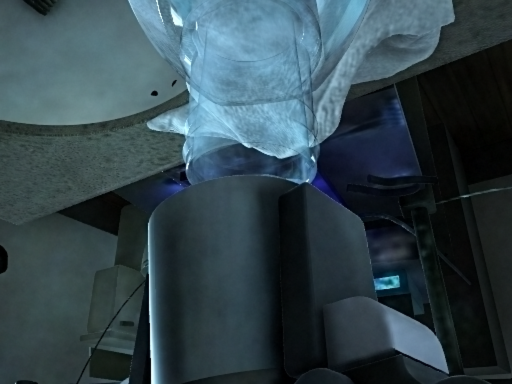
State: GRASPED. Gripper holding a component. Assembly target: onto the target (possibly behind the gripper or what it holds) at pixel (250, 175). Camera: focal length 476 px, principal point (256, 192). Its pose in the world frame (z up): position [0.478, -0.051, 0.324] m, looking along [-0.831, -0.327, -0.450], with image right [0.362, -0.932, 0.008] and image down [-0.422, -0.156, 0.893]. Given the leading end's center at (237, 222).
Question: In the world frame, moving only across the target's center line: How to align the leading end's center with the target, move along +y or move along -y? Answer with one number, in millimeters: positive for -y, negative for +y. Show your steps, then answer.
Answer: Move right ≈ 3.5 mm, along [0.34, -0.94, 0.00]
Move farther from the camera ≈ 1.6 mm, along [-0.94, -0.34, 0.00]
y: 3.5 × -0.94 + 1.6 × -0.34 = -3.8 mm
=> 3.8

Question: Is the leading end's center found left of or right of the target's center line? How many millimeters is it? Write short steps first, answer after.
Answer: Leading end at (237, 222), target at (250, 175)
Gap along the axis ≈ 14.1 mm
Pushed straight on, it lands at (237, 172)
Its miss has a component of 13.2 px left
Scale that way ≈ 3.83 px/mm
Offset = 13.2 / 3.83 = 3.4 mm
=> 3.4 mm left

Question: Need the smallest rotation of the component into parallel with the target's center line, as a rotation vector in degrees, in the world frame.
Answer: [-3, -7, 0]

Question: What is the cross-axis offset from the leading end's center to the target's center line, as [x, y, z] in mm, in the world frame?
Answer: [-0.3, -3.8, 0.0]

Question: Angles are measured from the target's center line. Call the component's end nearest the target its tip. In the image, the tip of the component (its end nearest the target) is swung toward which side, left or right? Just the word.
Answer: left

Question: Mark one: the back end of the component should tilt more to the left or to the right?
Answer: left

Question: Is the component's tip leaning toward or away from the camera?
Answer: It's leaning away from the camera.

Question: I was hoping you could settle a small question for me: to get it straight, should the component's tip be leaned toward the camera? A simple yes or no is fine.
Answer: Yes
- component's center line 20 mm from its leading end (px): (244, 300)
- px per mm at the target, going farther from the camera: 1.8
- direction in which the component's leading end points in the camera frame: [-0.11, -0.84, 0.53]
